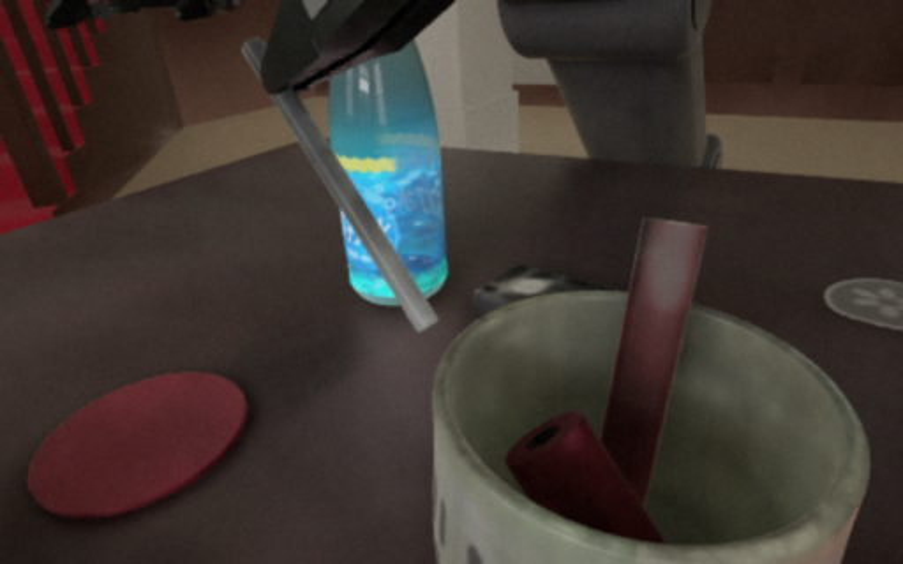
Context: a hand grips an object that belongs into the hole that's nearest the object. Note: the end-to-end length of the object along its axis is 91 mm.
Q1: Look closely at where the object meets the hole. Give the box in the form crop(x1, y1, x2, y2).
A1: crop(280, 164, 680, 564)
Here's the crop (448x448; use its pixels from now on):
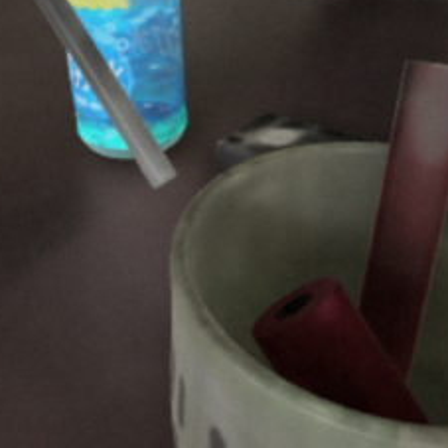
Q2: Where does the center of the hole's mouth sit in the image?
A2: (293, 306)
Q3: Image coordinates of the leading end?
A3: (166, 182)
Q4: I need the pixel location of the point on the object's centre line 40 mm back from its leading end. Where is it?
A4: (77, 40)
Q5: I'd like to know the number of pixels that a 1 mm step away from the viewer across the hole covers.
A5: 1.2
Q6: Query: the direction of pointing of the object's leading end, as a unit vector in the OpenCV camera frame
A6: [0.53, 0.84, -0.06]
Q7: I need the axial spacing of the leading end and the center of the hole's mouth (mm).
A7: 40.2 mm
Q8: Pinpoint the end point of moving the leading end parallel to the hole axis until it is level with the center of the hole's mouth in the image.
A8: (259, 329)
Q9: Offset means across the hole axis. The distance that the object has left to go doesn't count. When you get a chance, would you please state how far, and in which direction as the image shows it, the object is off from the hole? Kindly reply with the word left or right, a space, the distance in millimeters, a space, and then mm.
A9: left 9.6 mm
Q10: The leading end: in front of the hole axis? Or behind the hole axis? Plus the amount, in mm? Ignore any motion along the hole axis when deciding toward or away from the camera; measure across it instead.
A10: In front, 0.4 mm
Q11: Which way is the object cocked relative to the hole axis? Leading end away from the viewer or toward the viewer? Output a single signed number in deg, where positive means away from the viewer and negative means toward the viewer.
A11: 0
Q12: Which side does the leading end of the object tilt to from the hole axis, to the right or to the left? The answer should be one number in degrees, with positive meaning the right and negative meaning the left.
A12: -1
